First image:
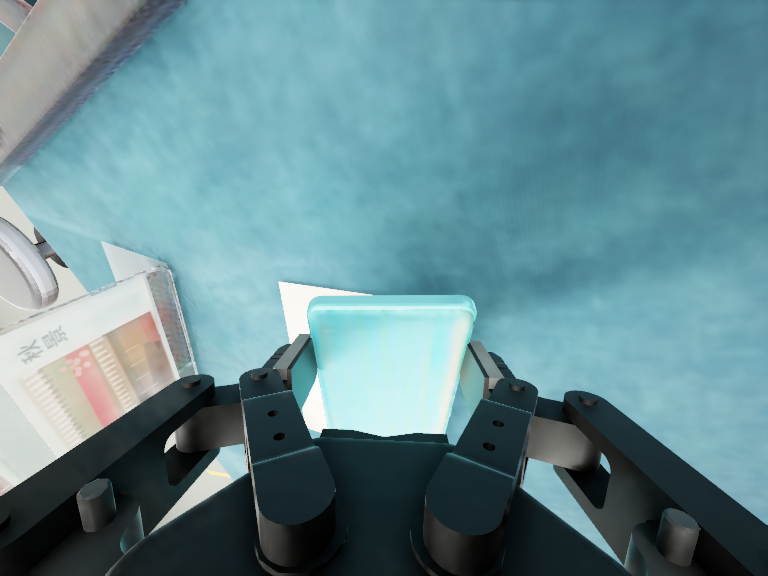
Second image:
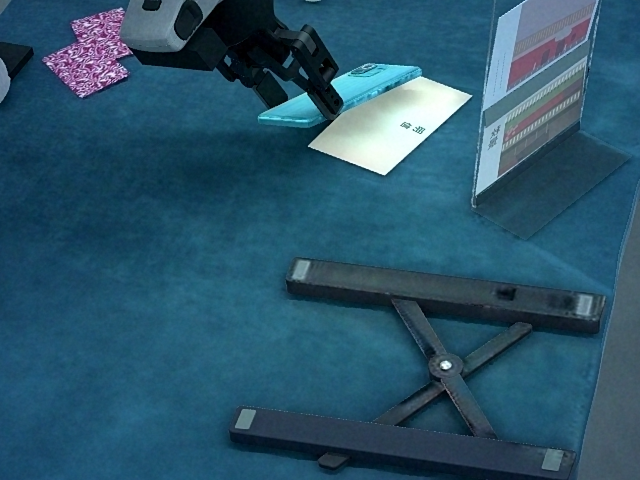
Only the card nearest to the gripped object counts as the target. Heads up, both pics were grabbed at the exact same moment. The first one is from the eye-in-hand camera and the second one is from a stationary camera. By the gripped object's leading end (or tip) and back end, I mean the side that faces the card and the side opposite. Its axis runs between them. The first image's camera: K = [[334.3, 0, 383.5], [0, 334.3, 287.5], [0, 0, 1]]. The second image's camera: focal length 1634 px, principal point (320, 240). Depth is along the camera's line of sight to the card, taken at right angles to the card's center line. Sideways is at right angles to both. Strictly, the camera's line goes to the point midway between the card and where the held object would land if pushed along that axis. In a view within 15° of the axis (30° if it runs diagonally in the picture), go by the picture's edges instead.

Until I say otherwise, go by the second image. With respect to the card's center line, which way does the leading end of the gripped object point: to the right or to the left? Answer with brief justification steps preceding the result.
Leading end at (341, 98)
10 mm back along its center line: (339, 88)
If it were straight, that would be at (341, 90)
The difference has a component of 1.0 px to the left
At about 1.08 px/mm, that's 1.0 / 1.08 = 0.9 mm
Its back end leans asin(0.9 / 10) = 5° that way, so its leading end points to the right
=> right
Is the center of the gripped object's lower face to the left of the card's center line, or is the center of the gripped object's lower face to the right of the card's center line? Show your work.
Leading end at (341, 98), card at (389, 119)
Gap along the axis ≈ 27.0 mm
Pushed straight on, it lands at (343, 121)
Its miss has a component of 45.4 px to the left
Scale that way ≈ 1.07 px/mm
Offset = 45.4 / 1.07 = 42.4 mm
=> left
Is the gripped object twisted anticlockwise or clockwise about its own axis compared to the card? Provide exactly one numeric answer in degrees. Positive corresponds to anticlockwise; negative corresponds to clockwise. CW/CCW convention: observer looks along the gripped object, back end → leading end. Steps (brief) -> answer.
Across its leading end, its midline runs from (282, 126) to (397, 72)
Matched to the card, that would run from (287, 127) to (392, 71)
So it's rolled about 4° clockwise
=> -4
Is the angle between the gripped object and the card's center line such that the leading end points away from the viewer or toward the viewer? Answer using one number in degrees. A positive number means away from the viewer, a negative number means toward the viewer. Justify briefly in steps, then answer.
Leading end at (341, 98)
10 mm back along its center line: (339, 88)
If it were straight, that would be at (341, 90)
The difference has a component of 2.3 px away from the viewer
At about 0.65 px/mm, that's 2.3 / 0.65 = 3.5 mm
Its back end leans asin(3.5 / 10) = 20° that way, so its leading end points toward the viewer
=> -20
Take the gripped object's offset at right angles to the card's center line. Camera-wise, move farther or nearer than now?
Nearer
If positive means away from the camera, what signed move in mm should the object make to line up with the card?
-1.9 mm
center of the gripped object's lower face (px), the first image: (384, 396)
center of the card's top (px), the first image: (350, 379)
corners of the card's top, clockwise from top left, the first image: (271, 277), (422, 302), (416, 464), (305, 428)
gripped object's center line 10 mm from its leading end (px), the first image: (383, 414)
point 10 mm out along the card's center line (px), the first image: (344, 390)
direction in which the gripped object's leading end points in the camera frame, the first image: [0.04, -0.68, 0.73]
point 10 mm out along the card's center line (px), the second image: (388, 110)
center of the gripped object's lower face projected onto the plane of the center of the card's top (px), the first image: (399, 363)
